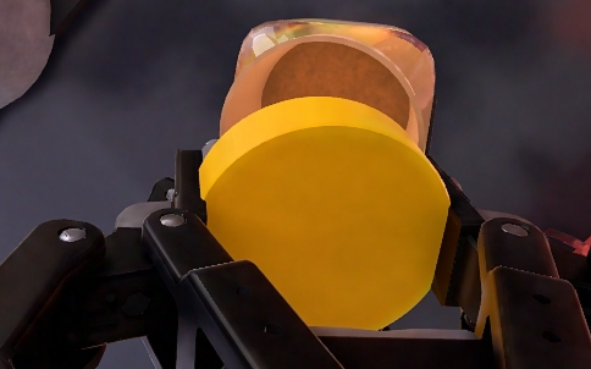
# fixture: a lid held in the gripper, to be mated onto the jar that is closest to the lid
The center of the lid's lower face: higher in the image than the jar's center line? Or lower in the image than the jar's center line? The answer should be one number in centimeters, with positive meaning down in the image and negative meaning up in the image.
1.5

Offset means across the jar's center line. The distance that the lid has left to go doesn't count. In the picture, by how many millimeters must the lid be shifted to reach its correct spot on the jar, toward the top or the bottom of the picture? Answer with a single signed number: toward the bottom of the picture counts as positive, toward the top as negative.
-15 mm

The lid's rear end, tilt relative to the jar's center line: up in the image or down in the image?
down

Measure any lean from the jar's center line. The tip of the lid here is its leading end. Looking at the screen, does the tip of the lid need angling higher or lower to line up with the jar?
Lower

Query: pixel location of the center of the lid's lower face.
(309, 207)

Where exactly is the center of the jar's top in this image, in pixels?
(317, 137)

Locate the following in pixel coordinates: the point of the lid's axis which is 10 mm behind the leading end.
(317, 230)

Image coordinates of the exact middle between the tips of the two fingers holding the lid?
(297, 181)

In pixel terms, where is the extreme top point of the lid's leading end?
(319, 96)

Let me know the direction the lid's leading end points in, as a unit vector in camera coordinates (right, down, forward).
[-0.01, -0.39, 0.92]

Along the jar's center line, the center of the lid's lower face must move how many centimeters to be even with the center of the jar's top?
Unclear when looking along the axis: roughly 0.4 to 2.2 cm. A look from the side would help.

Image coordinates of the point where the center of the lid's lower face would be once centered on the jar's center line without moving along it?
(310, 148)

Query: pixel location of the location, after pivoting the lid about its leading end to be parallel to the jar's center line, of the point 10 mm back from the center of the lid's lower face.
(304, 220)

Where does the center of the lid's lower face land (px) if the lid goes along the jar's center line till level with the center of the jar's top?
(316, 191)
